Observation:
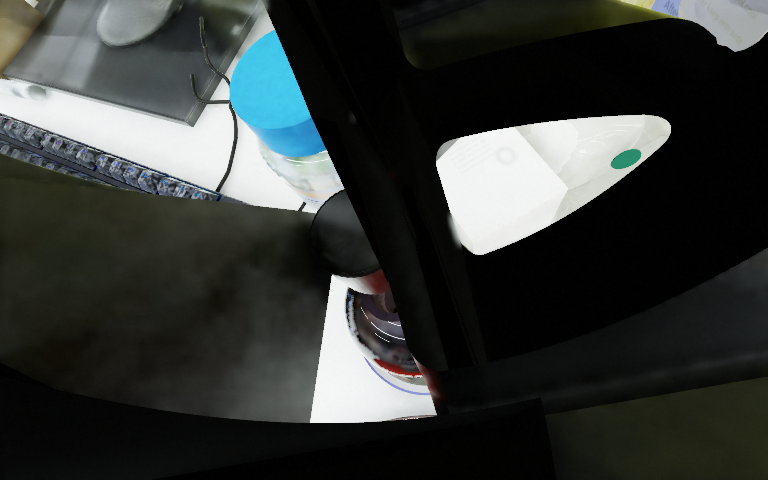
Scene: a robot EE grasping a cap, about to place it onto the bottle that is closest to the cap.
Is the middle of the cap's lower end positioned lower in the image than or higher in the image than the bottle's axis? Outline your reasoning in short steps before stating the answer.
Leading end at (376, 252), bottle at (393, 287)
Gap along the axis ≈ 10.4 mm
Pushed straight on, it lands at (383, 261)
Its miss has a component of 26.9 px toward the top of the picture
Scale that way ≈ 2.94 px/mm
Offset = 26.9 / 2.94 = 9.1 mm
=> Higher
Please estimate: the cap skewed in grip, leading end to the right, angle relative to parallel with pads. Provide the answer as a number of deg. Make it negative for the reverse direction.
0
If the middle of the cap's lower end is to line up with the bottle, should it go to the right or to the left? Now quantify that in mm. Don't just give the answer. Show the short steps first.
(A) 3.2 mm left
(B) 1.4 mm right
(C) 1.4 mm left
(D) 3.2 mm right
Leading end at (376, 252), bottle at (393, 287)
Gap along the axis ≈ 10.4 mm
Pushed straight on, it lands at (383, 261)
Its miss has a component of 9.4 px to the left
Scale that way ≈ 2.95 px/mm
Offset = 9.4 / 2.95 = 3.2 mm
=> D
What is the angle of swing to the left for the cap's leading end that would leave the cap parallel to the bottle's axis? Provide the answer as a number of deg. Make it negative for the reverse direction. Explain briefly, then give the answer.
Leading end at (376, 252)
20 mm back along its center line: (356, 227)
If it were straight, that would be at (357, 230)
The difference has a component of 1.9 px to the left
At about 3.73 px/mm, that's 1.9 / 3.73 = 0.5 mm
Its tail end leans asin(0.5 / 20) = 1° that way, so its leading end points to the right
=> 1
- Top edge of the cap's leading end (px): (377, 212)
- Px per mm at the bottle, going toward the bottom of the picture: 3.0
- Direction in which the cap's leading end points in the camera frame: [0.24, 0.35, 0.90]
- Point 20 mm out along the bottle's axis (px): (379, 273)
